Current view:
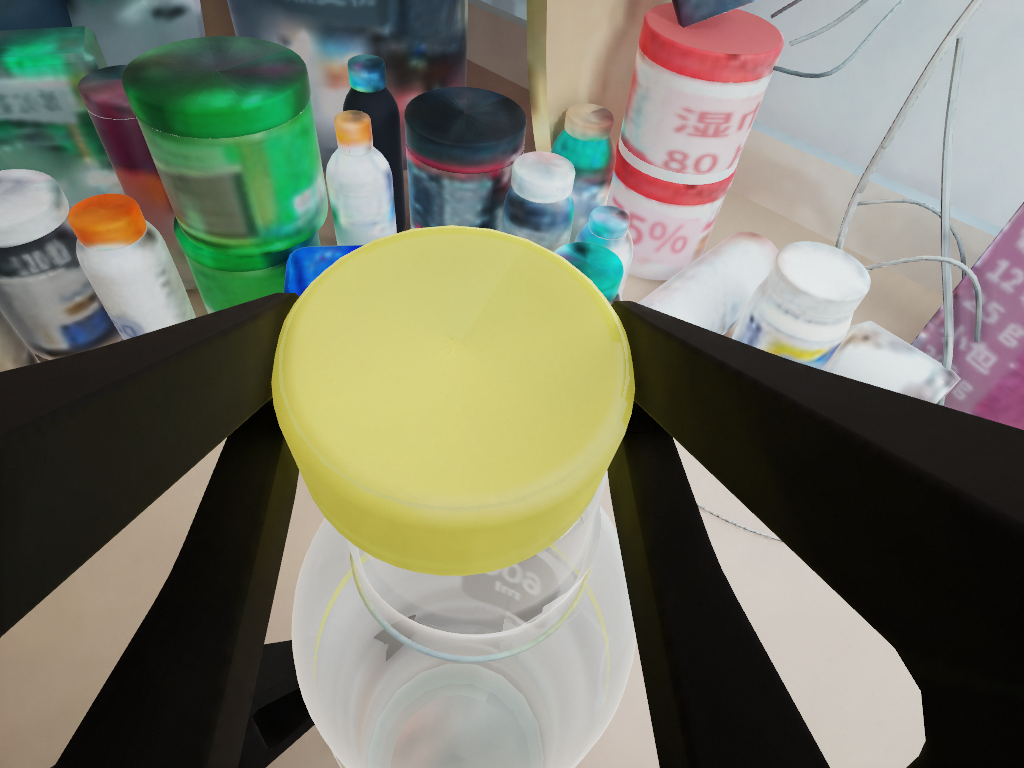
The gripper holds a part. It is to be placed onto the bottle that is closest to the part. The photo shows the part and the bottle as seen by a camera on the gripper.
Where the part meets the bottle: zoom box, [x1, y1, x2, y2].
[70, 148, 690, 768]
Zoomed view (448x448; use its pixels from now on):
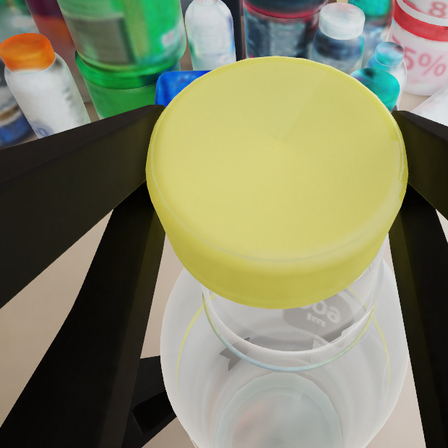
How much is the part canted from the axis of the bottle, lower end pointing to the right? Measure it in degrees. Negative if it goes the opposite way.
-0.7
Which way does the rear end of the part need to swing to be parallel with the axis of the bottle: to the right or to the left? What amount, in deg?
left, 0.7°
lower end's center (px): [279, 200]
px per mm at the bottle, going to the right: 5.1
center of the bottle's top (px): [296, 213]
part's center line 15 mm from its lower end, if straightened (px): [279, 145]
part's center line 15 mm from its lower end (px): [280, 154]
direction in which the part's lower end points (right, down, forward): [-0.09, 0.55, 0.83]
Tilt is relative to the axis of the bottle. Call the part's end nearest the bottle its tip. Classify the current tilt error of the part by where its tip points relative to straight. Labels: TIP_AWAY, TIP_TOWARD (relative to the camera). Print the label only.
TIP_AWAY
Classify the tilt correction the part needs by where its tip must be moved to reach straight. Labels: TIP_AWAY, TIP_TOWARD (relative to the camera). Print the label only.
TIP_TOWARD
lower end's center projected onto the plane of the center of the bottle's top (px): [279, 213]
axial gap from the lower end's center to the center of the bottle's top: 4 mm
